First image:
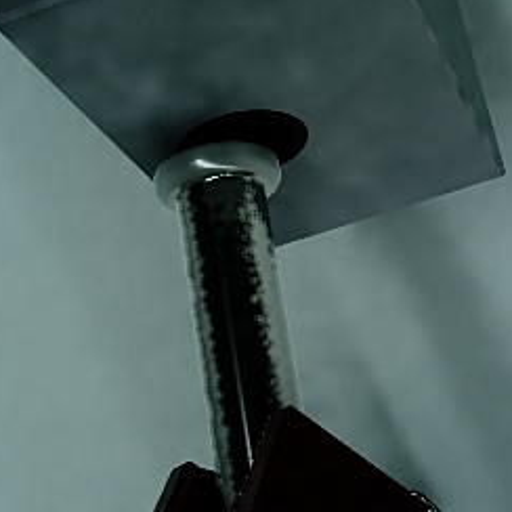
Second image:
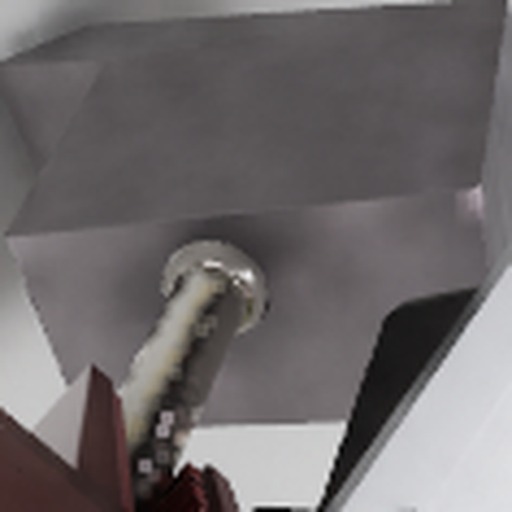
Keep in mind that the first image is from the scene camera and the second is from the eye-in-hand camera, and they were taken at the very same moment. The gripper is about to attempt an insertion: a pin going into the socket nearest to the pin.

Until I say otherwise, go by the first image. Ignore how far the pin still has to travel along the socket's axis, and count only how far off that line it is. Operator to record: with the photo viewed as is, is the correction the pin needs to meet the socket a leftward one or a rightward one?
Rightward

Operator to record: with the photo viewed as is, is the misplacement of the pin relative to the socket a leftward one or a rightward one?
Leftward

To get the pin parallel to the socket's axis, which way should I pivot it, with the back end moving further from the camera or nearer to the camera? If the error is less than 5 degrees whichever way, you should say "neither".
neither

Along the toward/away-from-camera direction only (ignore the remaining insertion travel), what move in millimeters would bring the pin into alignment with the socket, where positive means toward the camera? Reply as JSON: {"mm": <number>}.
{"mm": -1}
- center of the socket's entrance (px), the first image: [242, 145]
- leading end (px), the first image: [215, 166]
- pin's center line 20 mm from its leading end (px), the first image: [238, 308]
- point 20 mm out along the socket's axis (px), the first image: [267, 280]
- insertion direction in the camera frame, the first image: [-0.18, -0.86, 0.49]
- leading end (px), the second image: [217, 282]
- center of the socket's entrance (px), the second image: [215, 290]
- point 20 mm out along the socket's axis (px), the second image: [185, 370]
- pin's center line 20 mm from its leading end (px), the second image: [179, 361]
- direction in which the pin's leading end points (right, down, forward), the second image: [0.35, -0.60, 0.72]
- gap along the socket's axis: 0.3 cm
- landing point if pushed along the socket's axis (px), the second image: [222, 271]
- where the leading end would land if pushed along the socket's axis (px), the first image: [212, 147]
